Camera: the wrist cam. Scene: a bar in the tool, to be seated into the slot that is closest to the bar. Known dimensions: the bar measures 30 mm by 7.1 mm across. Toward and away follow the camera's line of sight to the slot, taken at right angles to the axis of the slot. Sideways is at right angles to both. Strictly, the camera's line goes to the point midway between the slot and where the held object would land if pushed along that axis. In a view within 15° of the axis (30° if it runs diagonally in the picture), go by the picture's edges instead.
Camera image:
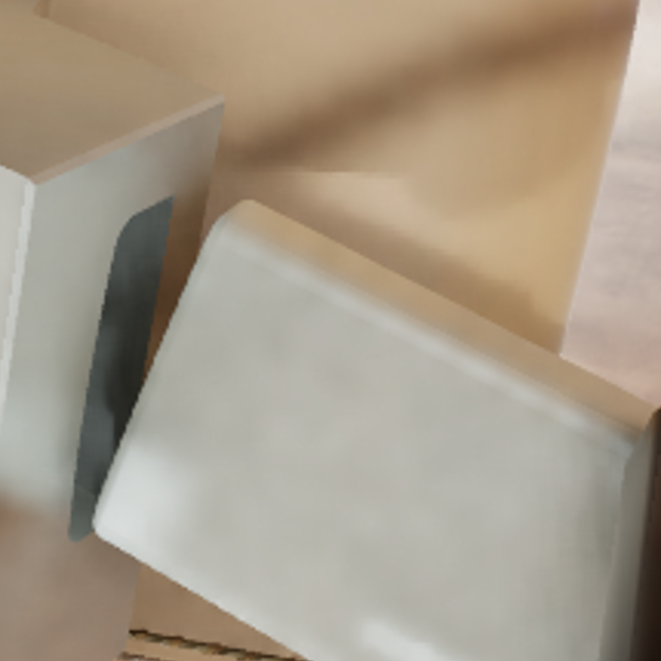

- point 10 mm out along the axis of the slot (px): (216, 431)
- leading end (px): (158, 365)
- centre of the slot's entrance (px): (116, 376)
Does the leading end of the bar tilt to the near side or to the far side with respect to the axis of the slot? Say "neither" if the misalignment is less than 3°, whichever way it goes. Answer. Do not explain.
near side
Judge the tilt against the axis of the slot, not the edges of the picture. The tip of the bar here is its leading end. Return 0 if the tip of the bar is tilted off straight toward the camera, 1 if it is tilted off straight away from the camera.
0
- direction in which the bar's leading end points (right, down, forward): [-0.88, -0.41, 0.24]
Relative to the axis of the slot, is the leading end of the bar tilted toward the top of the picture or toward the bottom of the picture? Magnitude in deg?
0°
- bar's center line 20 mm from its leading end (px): (380, 488)
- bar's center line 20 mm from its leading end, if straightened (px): (371, 480)
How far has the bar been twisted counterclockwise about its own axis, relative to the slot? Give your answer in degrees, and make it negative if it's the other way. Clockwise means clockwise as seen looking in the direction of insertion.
-10
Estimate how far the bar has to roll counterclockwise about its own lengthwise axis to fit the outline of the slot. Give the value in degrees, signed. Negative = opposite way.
10
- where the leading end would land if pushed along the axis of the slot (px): (129, 349)
